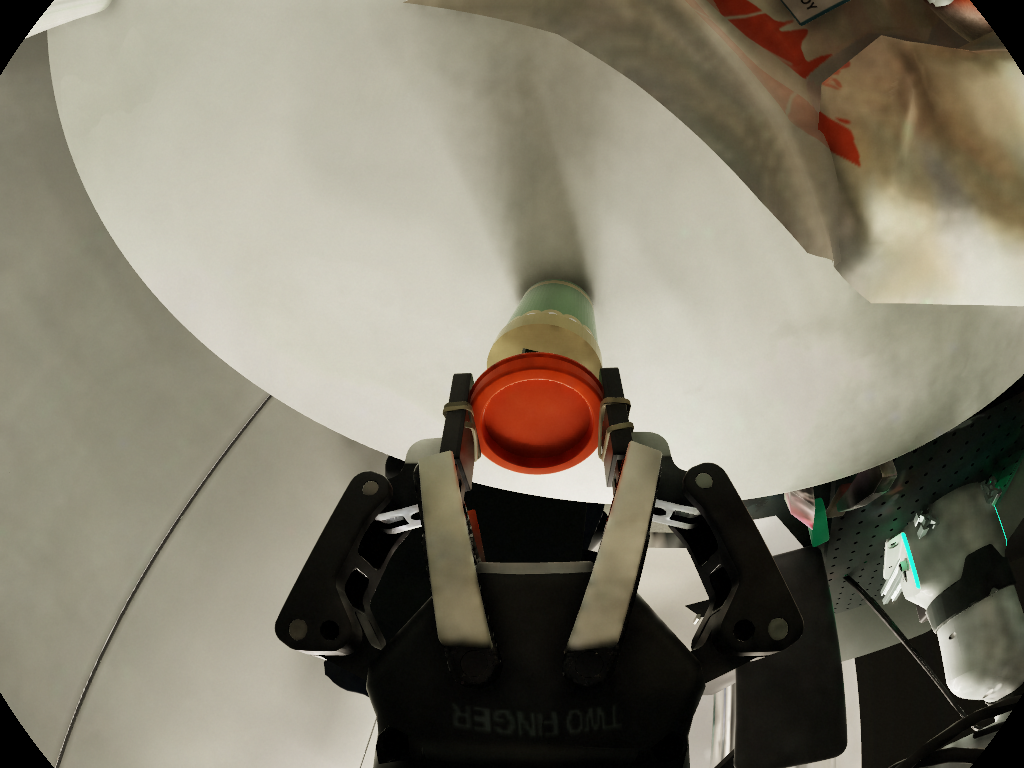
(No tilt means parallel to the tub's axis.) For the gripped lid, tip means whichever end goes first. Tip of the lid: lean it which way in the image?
Right

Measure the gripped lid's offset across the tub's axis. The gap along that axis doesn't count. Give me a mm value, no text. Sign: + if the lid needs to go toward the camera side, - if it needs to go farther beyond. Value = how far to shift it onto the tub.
3.0

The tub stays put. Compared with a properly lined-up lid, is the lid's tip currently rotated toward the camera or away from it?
The tip is rotated 7.4° away from the camera.

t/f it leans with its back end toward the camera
true

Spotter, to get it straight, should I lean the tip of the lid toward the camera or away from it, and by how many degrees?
Toward the camera, 7.4°

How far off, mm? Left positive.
-0.7 mm

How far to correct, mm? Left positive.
0.7 mm

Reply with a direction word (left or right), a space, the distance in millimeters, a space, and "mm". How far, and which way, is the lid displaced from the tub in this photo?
right 0.7 mm
